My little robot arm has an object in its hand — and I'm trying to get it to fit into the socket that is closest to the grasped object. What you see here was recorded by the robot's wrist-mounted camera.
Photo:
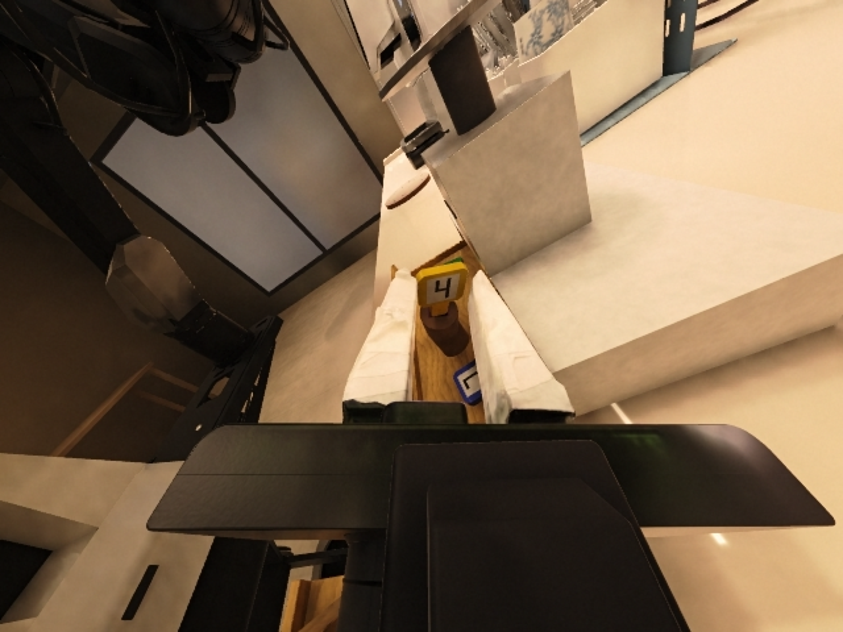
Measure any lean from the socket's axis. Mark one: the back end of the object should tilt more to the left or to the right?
left

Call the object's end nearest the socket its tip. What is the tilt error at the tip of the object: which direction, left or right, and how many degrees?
Left, 10.4°

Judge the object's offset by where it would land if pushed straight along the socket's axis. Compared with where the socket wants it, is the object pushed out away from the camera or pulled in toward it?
Pulled in

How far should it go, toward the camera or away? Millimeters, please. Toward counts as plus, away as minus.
-2 mm

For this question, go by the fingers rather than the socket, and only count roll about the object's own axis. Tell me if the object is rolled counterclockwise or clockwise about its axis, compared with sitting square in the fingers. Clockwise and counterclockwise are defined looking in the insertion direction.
counterclockwise

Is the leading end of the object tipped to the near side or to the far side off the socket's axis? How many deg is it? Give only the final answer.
9.0° to the near side

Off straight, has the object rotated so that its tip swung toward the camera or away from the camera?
Toward the camera
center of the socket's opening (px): (438, 311)
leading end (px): (438, 313)
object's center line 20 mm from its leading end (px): (440, 293)
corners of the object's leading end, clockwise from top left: (430, 312), (444, 309), (446, 314), (432, 317)
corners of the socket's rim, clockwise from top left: (429, 307), (447, 306), (447, 315), (429, 317)
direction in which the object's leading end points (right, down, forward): [0.00, 0.55, 0.84]
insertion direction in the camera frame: [0.15, 0.38, 0.91]
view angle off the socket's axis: 23.9°
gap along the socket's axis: 2 mm
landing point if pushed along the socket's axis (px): (438, 314)
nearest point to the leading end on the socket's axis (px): (438, 310)
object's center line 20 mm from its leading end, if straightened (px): (434, 299)
